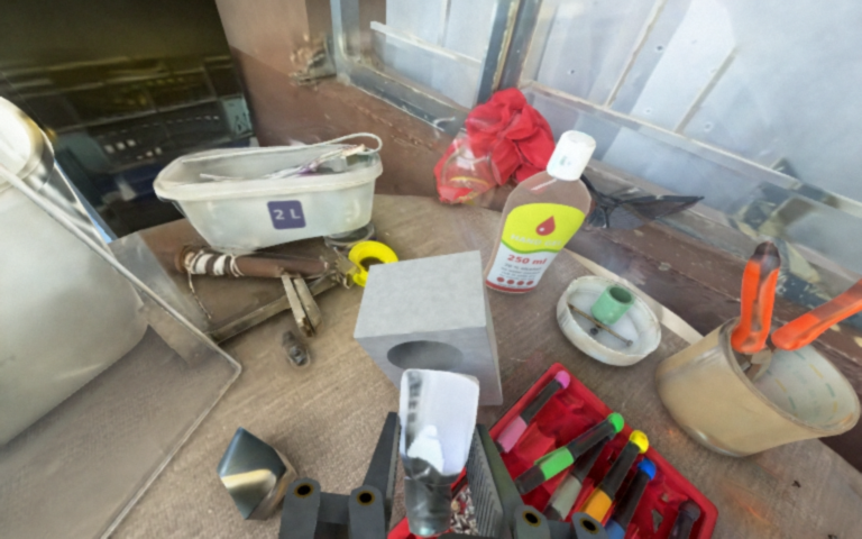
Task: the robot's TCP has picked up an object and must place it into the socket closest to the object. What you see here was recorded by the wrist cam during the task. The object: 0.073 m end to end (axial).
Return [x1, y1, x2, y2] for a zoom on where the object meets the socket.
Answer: [300, 279, 560, 539]
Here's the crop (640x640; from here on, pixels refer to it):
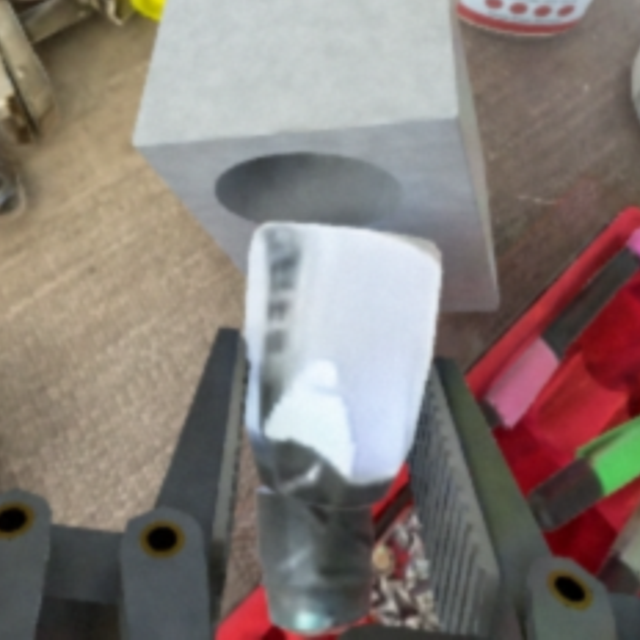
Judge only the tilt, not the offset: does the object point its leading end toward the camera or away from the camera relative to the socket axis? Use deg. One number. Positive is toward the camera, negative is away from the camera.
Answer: 19
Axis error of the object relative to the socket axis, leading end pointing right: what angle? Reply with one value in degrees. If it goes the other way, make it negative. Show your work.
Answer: Leading end at (346, 233)
50 mm back along its center line: (323, 488)
If it were straight, that would be at (341, 493)
The difference has a component of 16.3 px left
At about 5.1 px/mm, that's 16.3 / 5.1 = 3.2 mm
Its tail end leans asin(3.2 / 50) = 4° that way, so its leading end points right
Answer: 4
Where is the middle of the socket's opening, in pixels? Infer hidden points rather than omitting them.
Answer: (308, 195)
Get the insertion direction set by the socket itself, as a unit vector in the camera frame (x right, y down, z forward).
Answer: [0.04, -0.75, 0.66]
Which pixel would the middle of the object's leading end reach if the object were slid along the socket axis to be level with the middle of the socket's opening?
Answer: (347, 201)
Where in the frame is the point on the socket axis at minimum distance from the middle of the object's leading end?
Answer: (306, 227)
